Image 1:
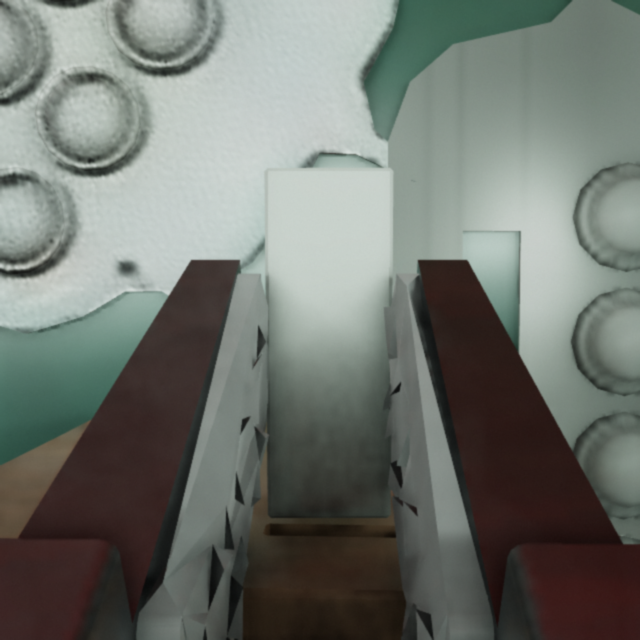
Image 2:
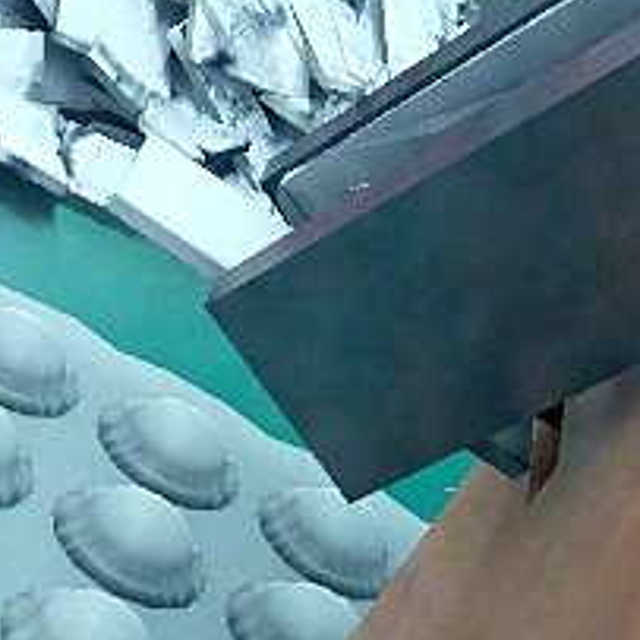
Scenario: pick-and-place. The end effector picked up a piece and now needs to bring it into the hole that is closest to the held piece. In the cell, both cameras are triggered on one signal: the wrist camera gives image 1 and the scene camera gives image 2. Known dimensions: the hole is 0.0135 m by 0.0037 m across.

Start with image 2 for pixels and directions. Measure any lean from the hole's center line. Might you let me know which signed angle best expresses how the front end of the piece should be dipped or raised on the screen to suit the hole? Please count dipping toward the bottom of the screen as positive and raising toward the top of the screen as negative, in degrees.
-4°
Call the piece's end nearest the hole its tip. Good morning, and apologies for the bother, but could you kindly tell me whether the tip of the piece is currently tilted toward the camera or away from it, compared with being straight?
Away
